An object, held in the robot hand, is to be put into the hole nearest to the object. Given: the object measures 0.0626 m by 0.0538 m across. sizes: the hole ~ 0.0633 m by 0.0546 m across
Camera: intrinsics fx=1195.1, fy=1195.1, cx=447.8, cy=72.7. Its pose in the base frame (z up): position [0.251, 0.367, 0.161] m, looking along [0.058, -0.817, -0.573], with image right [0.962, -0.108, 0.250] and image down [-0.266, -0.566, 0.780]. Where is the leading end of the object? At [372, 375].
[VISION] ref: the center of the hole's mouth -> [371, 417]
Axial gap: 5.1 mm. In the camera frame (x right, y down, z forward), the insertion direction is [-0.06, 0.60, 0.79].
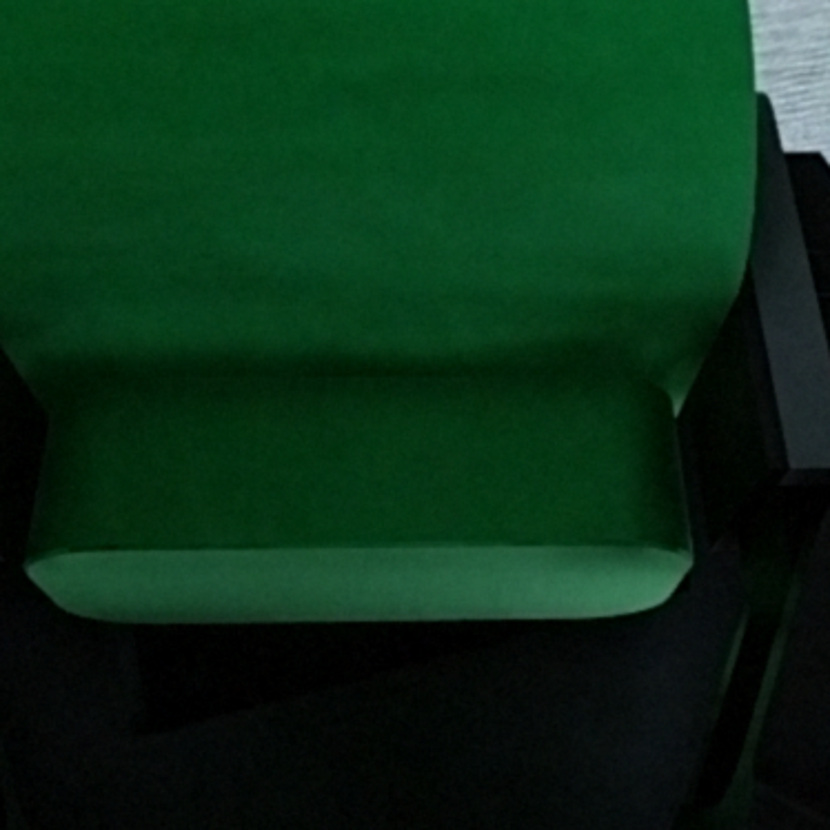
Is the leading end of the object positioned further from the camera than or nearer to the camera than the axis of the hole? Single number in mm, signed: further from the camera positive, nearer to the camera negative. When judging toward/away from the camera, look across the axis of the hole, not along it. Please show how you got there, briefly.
Leading end at [372, 375], hole at [371, 417]
Gap along the axis ≈ 5.1 mm
Pushed straight in, it lands at [372, 392]
Its miss has a component of 25.3 px further from the camera
Scale that way ≈ 8.03 px/mm
Offset = 25.3 / 8.03 = 3.2 mm
Final answer: 3.2

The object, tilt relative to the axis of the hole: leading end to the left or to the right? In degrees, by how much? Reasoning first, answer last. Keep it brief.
Leading end at [372, 375]
50 mm back along its center line: [358, 143]
If it were straight, that would be at [381, 135]
The difference has a component of 22.7 px to the left
At about 11.92 px/mm, that's 22.7 / 11.92 = 1.9 mm
Its rear end leans asin(1.9 / 50) = 2° that way, so its leading end points to the right
Final answer: Right, 2 degrees

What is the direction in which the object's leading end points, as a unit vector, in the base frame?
[-0.14, -0.99, -0.01]

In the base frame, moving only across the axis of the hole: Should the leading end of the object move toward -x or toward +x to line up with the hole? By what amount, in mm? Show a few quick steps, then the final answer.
Move to the right ≈ 0.0 mm, along [0.95, -0.17, 0.25]
Move further from the camera ≈ -3.2 mm, along [0.24, -0.04, -0.97]
x: 0.0 × 0.95 + -3.2 × 0.24 = -0.8 mm
Final answer: -x, 0.8 mm

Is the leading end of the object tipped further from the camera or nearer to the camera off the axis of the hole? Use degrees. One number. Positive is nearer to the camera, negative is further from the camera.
-1

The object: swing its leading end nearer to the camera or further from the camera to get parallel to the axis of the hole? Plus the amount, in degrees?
Nearer, 1 degree

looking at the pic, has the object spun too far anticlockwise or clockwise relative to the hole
clockwise

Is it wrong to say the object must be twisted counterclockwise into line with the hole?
No

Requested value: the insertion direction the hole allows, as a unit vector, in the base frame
[-0.18, -0.98, 0.00]
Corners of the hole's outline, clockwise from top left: [81, 269], [554, 179], [701, 586], [121, 742]
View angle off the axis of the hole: 21 degrees
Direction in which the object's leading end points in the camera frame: [-0.03, 0.59, 0.81]
